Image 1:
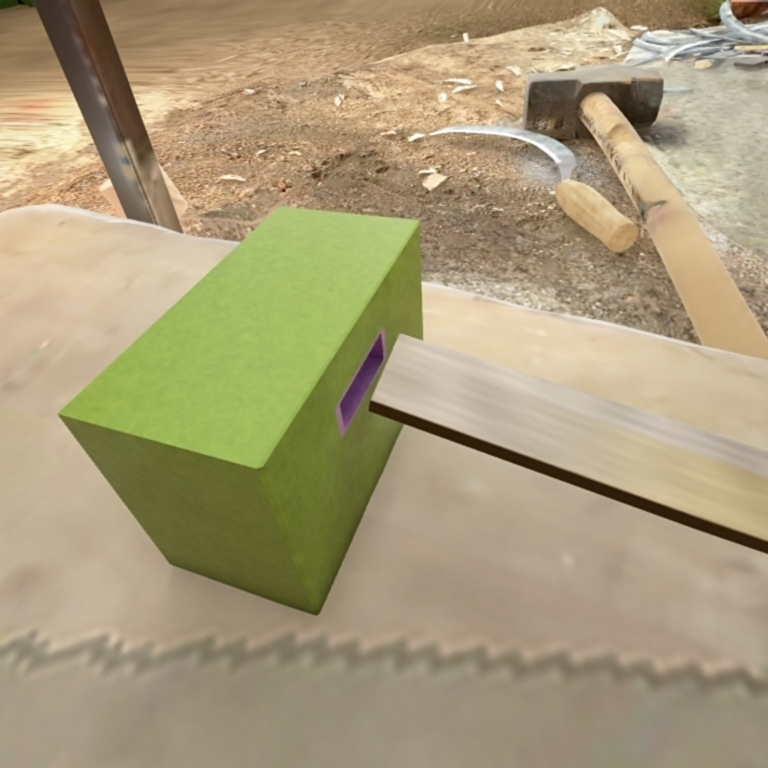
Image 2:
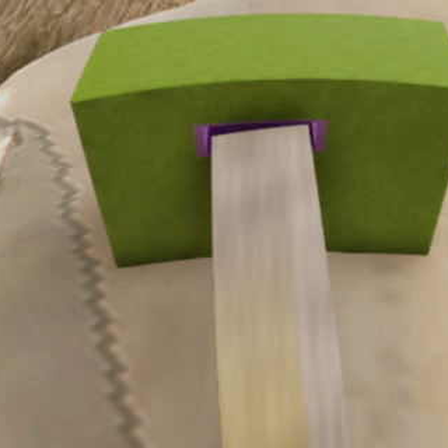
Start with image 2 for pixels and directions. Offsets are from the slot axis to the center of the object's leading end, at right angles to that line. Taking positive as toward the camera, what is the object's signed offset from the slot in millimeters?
+4.1 mm
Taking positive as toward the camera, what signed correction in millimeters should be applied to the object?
-4.1 mm
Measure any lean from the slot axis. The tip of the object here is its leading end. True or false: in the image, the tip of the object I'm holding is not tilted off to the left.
False
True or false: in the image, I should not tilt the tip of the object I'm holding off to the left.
True
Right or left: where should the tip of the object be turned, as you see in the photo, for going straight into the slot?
right
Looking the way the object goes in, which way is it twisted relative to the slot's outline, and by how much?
Counterclockwise, 5.3°
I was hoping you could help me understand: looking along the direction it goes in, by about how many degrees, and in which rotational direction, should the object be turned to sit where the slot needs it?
5.3° clockwise
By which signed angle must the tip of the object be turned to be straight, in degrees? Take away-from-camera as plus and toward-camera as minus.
+13.4°
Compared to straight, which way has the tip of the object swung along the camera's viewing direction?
Toward the camera
